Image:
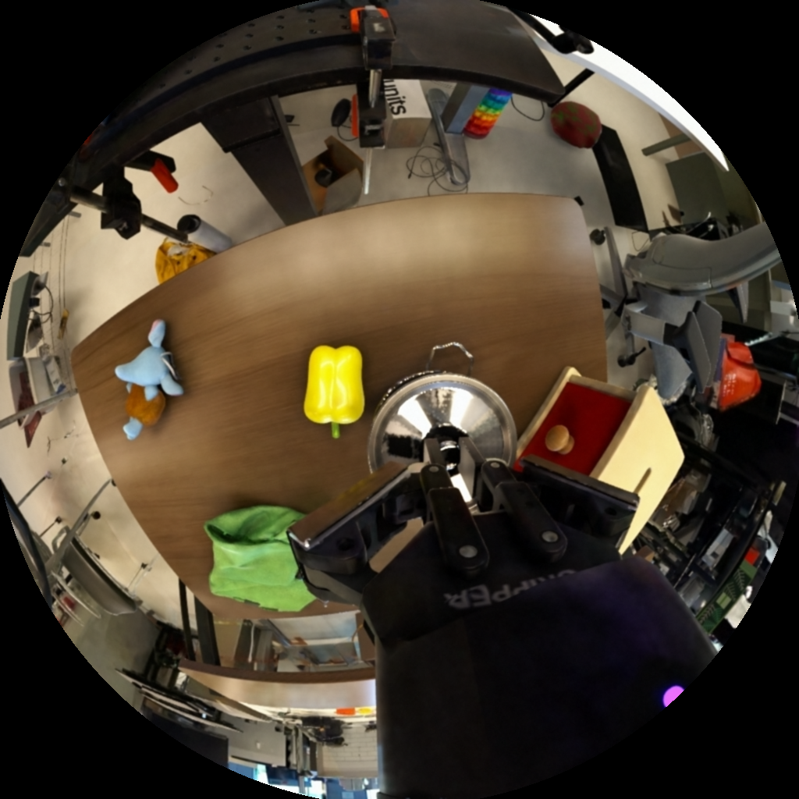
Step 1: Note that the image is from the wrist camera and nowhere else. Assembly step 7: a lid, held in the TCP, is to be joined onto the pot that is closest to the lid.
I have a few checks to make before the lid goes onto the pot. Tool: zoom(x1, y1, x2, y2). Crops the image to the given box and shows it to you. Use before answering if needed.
zoom(310, 300, 550, 540)
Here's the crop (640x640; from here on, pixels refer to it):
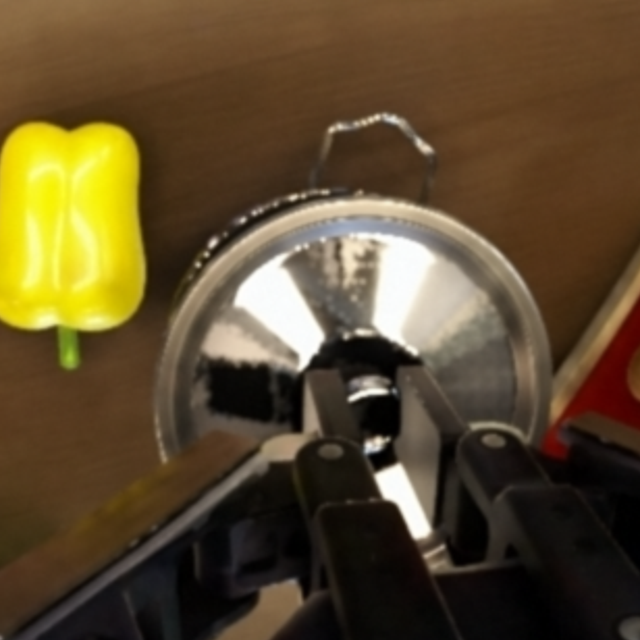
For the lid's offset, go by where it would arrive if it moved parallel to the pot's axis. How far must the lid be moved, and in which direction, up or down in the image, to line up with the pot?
5.8 mm down
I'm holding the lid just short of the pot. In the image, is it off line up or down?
up
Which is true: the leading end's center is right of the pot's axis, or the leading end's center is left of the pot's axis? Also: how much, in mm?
4.8 mm left
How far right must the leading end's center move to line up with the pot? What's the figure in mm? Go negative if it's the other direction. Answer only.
4.8
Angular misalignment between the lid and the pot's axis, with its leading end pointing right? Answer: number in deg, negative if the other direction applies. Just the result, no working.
7
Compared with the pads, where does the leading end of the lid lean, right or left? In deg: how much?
0 degrees
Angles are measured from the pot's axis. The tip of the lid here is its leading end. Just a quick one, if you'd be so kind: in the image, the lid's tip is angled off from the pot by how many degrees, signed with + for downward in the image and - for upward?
+11°
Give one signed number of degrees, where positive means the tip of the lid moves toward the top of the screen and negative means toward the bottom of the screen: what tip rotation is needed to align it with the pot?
11
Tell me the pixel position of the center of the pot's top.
[331, 355]
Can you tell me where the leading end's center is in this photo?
[359, 402]
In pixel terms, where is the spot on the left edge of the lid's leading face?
[182, 408]
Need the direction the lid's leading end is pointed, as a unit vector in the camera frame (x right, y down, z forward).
[-0.02, -0.07, 1.00]
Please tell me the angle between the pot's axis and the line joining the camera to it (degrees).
27
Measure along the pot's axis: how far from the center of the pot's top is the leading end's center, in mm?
43.9 mm
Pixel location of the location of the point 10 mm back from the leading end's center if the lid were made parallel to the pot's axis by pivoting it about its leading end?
[372, 420]
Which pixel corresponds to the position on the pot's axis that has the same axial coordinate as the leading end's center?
[377, 421]
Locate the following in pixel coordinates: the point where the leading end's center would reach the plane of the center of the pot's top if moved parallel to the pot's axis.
[316, 338]
